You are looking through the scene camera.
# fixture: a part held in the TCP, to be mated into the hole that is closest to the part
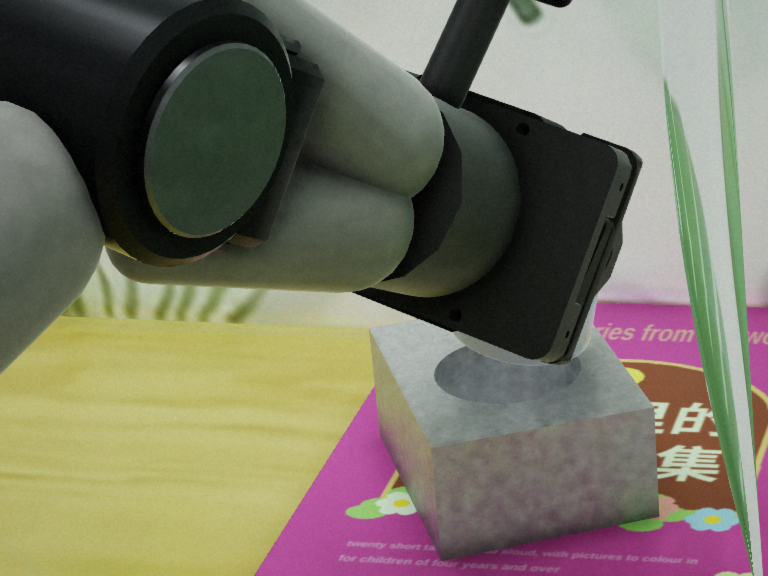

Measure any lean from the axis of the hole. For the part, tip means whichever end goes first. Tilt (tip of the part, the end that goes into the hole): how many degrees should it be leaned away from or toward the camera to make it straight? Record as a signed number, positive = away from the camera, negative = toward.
-5°
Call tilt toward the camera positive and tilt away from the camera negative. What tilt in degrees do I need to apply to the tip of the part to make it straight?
+5°
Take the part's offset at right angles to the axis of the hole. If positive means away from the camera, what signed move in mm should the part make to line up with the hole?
-6 mm
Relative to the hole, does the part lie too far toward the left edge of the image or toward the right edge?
It lies too far toward the right edge.
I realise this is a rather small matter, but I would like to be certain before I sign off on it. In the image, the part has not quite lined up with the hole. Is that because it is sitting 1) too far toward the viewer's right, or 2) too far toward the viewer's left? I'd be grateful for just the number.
1
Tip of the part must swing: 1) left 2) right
2
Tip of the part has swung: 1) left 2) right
1
